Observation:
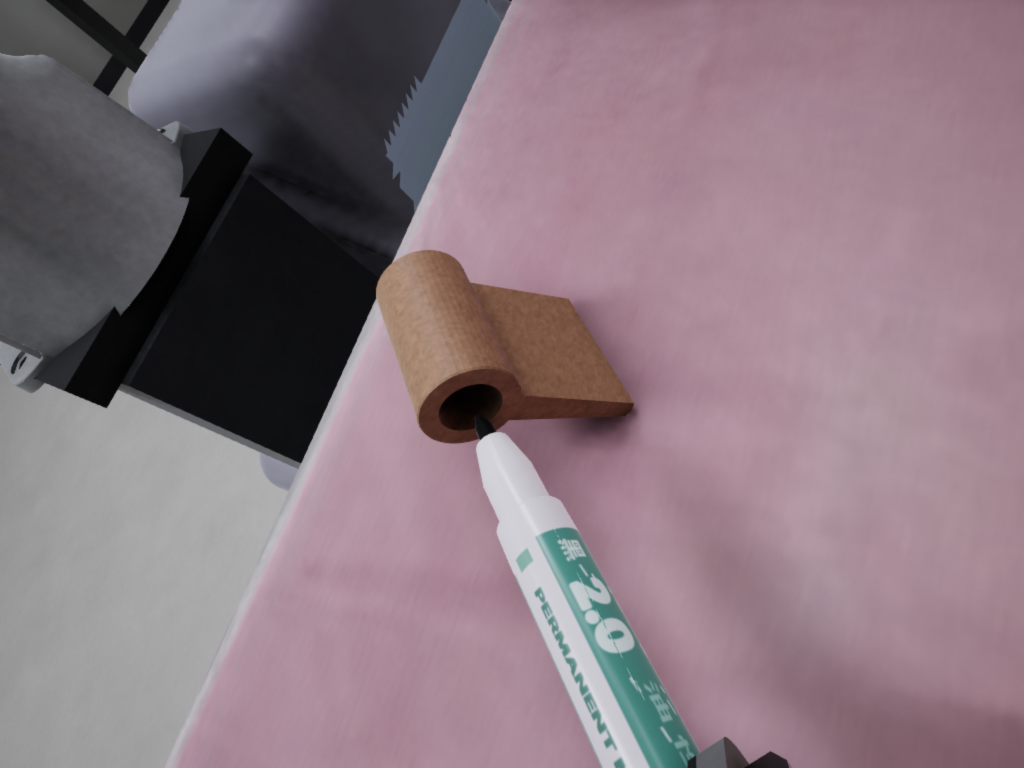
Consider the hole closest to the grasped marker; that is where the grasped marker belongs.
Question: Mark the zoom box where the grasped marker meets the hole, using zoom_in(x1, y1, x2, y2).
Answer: zoom_in(360, 360, 580, 580)
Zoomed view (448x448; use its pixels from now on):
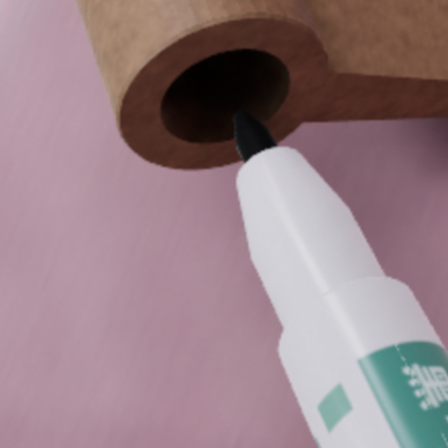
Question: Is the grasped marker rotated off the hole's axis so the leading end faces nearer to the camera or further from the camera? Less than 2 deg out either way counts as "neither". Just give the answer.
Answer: neither
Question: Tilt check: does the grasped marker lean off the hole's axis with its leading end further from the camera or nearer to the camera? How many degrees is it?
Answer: further, 1 deg
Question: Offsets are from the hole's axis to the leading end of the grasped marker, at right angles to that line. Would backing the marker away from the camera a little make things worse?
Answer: Yes
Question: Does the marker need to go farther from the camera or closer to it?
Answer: Closer to the camera, by 1.4 mm.
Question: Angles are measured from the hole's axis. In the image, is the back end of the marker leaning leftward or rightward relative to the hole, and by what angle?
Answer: Rightward, 3°
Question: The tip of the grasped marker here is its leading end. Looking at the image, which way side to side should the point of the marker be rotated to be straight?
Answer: Right
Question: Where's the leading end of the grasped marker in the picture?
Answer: (241, 115)
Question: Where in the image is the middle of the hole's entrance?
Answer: (225, 97)
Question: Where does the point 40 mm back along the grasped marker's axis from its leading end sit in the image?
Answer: (381, 394)
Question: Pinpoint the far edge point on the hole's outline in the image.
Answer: (241, 135)
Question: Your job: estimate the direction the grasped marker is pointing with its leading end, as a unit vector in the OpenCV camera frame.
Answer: [-0.38, -0.67, 0.64]
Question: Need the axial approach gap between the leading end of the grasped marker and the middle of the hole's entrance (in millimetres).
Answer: 2.3 mm
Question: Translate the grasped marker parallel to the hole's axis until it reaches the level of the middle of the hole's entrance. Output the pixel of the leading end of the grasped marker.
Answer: (235, 101)
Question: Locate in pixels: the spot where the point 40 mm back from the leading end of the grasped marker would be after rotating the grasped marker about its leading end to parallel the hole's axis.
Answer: (362, 406)
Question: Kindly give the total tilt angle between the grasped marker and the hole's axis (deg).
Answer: 3 deg
